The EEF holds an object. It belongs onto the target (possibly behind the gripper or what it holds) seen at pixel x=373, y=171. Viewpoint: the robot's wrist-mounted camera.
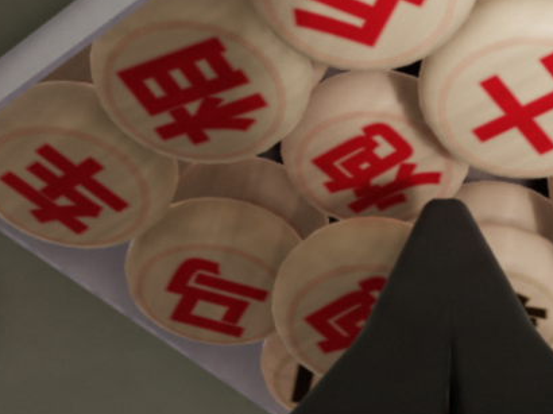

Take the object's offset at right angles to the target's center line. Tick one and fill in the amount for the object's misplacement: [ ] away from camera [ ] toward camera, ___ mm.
Away from camera, 12.0 mm
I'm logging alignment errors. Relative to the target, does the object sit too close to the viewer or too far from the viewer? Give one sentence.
It sits too far from the viewer.
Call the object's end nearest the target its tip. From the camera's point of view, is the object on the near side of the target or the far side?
The far side.
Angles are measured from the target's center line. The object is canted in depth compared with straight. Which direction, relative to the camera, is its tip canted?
Away from the camera
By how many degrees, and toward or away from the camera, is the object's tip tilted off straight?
7 degrees, away from the camera.
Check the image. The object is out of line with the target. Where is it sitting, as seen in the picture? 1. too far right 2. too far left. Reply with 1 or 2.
1
